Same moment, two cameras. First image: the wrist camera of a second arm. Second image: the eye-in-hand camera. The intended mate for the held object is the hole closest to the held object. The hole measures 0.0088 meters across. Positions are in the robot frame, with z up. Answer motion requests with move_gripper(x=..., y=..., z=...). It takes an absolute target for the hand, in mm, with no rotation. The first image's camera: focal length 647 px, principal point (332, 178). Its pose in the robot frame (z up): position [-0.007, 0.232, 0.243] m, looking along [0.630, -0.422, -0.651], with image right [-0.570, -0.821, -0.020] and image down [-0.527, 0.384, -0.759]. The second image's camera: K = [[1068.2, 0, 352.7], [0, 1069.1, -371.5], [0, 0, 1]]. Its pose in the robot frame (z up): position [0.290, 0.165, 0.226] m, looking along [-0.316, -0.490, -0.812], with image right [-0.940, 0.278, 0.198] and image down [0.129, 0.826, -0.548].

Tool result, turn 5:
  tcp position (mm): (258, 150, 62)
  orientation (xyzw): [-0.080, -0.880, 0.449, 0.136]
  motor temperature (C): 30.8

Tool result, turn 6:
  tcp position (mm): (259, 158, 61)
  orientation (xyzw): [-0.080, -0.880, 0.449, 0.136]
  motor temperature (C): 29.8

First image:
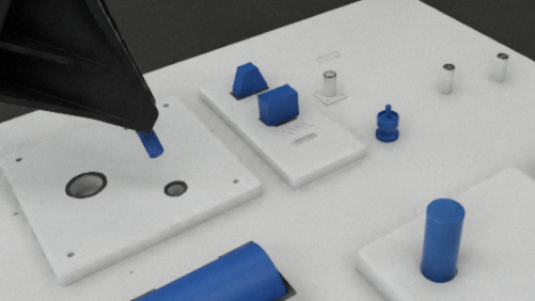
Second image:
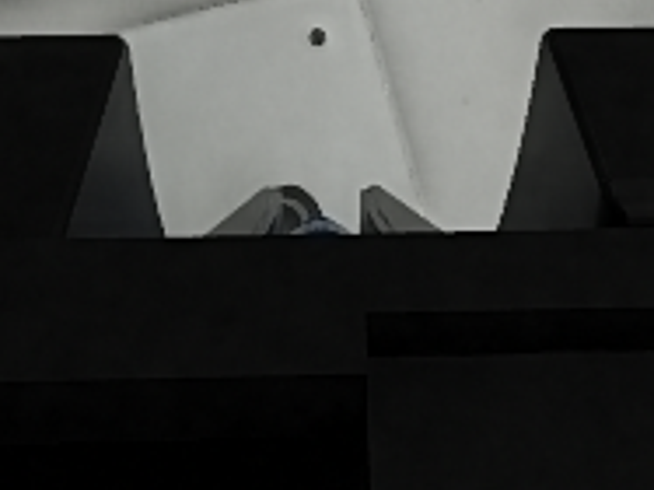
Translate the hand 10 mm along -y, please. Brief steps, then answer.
Now at (259, 158, 61)
Move by (0, -10, 0)
x: 259 + 0 = 259
y: 158 - 10 = 148
z: 61 + 0 = 61
So: move_gripper(x=259, y=148, z=61)
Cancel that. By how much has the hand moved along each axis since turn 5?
(1, 8, -1)
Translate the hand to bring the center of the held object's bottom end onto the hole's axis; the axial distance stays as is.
move_gripper(x=259, y=153, z=61)
